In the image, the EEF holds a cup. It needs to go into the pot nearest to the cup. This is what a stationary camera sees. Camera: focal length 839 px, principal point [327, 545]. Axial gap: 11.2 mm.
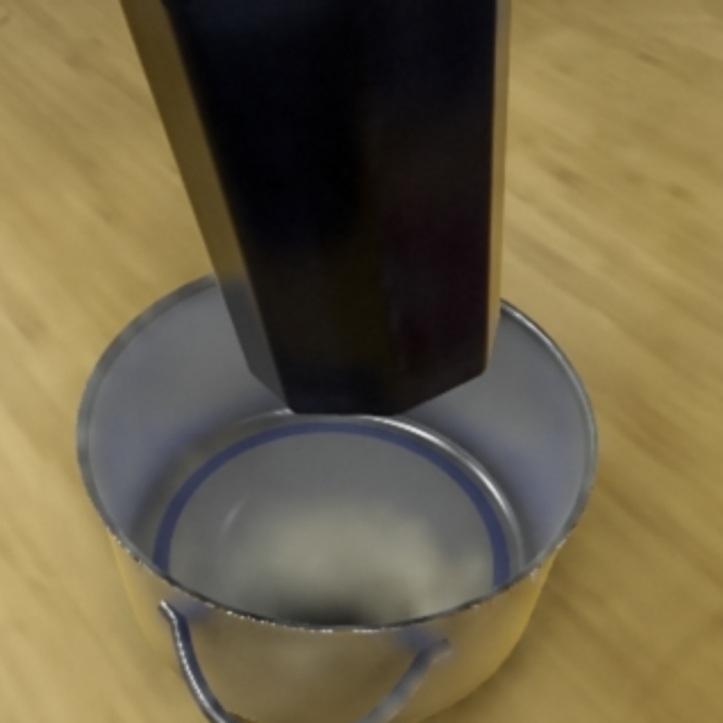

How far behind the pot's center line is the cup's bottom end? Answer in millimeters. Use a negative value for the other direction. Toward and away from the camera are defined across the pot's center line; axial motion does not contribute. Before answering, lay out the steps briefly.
Leading end at [374, 348], pot at [338, 408]
Gap along the axis ≈ 11.2 mm
Pushed straight in, it lands at [370, 386]
Its miss has a component of 24.2 px away from the viewer
Scale that way ≈ 3.09 px/mm
Offset = 24.2 / 3.09 = 7.8 mm
Answer: 7.8
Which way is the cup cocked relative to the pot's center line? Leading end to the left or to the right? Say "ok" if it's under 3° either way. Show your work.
Leading end at [374, 348]
50 mm back along its center line: [337, 105]
If it were straight, that would be at [393, 122]
The difference has a component of 57.1 px to the left
At about 5.69 px/mm, that's 57.1 / 5.69 = 10.0 mm
Its top leans asin(10.0 / 50) = 12° that way, so its leading end points to the right
Answer: Right
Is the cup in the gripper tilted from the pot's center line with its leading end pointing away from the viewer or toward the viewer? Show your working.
If it were straight, the cup would be seen about 49° from end-on
It's seen about 60° from end-on
Its top leans 60 - 49 = 11° away from the viewer, so its leading end points toward the viewer
Answer: Toward
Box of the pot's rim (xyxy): [83, 255, 589, 624]
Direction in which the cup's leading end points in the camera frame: [0.17, 0.72, 0.68]
